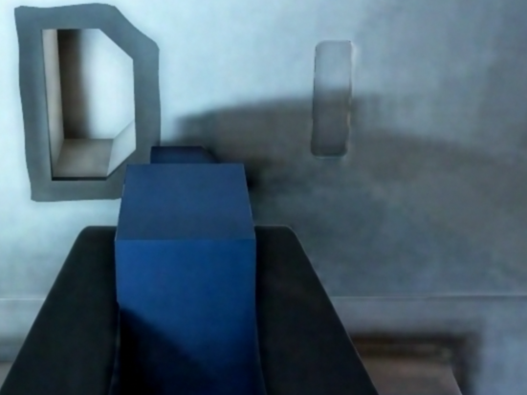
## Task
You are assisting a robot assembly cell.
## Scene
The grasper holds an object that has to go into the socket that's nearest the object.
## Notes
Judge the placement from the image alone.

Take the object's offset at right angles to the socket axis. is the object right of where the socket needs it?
yes
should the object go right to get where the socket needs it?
no
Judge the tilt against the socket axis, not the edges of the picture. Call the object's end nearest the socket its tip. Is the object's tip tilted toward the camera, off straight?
No.
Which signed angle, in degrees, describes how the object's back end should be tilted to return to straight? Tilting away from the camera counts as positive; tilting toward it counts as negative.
+4°
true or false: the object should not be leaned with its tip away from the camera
true
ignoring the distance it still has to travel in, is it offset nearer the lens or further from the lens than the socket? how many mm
further from the lens, 11 mm
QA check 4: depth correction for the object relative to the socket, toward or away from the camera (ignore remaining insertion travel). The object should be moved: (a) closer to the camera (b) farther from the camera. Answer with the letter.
a
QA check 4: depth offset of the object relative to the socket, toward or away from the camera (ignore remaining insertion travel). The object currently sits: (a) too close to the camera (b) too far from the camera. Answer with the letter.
b
